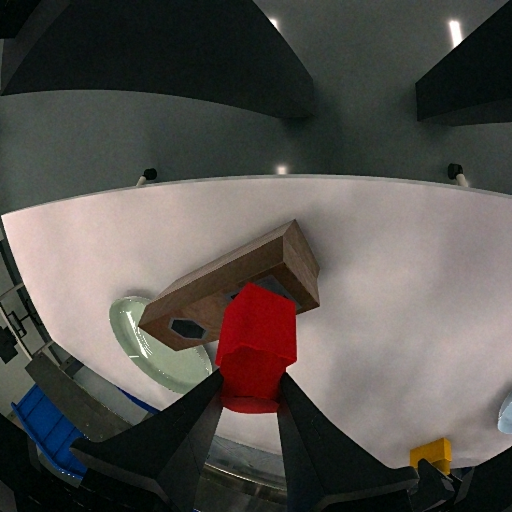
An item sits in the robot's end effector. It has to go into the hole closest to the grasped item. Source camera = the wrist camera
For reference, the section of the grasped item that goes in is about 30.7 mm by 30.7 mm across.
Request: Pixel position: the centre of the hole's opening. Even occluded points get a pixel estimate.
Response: [263, 302]
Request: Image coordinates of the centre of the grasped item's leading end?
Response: [259, 306]
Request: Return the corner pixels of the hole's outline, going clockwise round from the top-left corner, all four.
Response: [229, 296], [270, 279], [296, 307], [257, 320]
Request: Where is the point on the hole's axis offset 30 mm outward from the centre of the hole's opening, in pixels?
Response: [260, 341]
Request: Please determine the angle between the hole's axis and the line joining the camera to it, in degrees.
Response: 51 degrees
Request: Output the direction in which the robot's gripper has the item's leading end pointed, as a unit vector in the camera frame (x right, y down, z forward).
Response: [0.07, -0.65, 0.76]
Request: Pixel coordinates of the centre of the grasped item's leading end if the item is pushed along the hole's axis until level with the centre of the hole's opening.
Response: [260, 289]
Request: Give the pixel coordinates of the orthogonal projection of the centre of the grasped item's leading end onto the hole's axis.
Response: [262, 319]
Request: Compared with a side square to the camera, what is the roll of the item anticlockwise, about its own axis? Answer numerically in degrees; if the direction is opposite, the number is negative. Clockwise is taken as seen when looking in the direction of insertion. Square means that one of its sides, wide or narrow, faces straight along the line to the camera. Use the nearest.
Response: -28
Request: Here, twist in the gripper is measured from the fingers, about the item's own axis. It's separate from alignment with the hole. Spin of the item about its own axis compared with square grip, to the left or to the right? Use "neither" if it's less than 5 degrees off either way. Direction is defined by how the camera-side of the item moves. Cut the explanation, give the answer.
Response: Right
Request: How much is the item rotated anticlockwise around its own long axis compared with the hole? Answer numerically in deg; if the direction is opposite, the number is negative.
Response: 24
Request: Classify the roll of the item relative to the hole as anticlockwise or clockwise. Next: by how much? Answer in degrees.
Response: Anticlockwise, 24 degrees
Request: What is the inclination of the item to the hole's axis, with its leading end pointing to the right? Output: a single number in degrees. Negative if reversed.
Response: 0
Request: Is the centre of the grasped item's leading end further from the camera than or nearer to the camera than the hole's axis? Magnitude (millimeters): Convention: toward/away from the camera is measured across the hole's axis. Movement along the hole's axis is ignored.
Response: Nearer, 13 mm
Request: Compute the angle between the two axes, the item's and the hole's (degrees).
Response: 0 degrees
